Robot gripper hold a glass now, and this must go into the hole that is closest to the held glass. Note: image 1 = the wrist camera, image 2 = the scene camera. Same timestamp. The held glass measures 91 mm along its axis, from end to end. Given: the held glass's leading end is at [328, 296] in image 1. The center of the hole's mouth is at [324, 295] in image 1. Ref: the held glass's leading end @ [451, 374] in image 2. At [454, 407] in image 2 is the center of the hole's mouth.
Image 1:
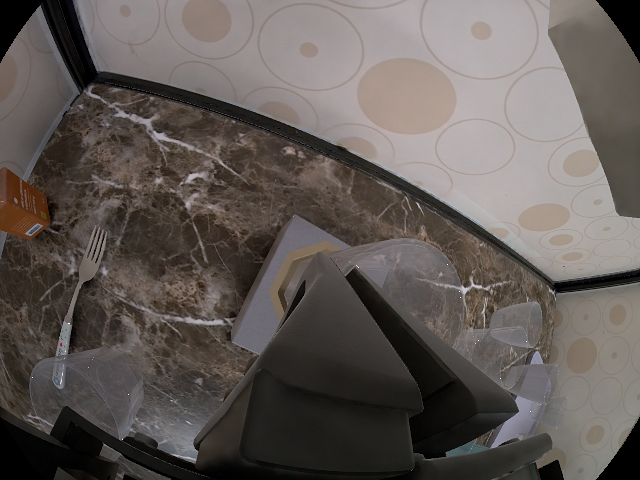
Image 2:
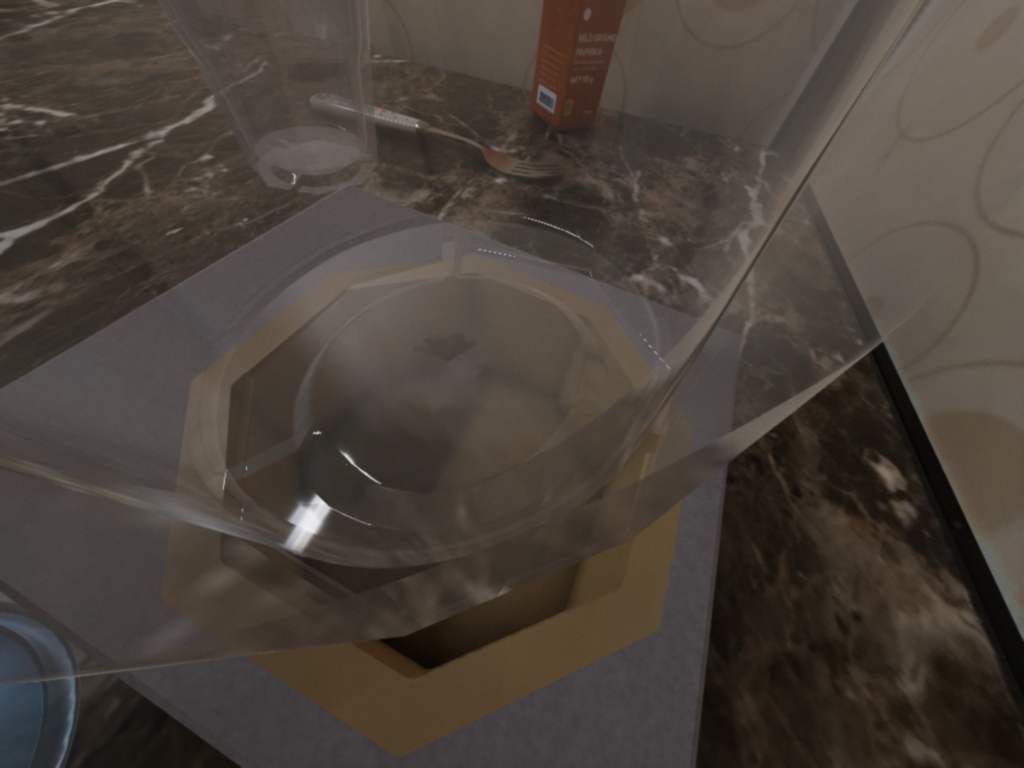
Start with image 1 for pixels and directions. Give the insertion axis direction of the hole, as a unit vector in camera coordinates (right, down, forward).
[-0.35, 0.19, 0.92]

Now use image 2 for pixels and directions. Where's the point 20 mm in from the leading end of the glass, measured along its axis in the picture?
[416, 262]

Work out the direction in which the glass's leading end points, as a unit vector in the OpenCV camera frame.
[0.07, 0.61, 0.79]

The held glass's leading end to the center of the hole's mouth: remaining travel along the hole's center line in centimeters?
0.88 cm

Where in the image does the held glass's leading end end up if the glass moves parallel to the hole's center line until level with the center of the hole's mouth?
[452, 405]

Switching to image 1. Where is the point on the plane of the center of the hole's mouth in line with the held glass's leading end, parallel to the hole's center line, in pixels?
[323, 295]

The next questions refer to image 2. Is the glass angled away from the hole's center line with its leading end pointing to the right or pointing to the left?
Right

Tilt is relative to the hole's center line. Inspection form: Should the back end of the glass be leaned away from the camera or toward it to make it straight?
The back end should be leaned 3° toward the camera.

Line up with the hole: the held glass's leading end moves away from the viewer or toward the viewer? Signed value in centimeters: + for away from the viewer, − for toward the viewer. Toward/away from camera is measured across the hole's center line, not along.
-0.04
